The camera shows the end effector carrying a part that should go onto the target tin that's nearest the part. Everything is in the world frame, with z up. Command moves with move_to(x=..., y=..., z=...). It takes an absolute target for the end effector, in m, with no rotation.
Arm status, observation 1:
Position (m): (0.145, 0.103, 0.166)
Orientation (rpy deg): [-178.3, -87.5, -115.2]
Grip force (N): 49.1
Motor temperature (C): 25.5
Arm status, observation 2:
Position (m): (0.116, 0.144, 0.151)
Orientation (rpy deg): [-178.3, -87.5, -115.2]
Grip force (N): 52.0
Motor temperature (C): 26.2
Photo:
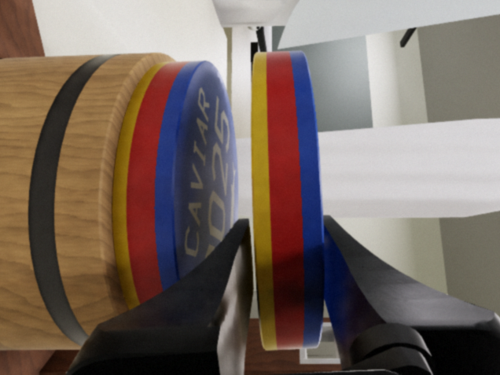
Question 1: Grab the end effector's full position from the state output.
(0.116, 0.144, 0.151)
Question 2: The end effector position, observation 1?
(0.145, 0.103, 0.166)
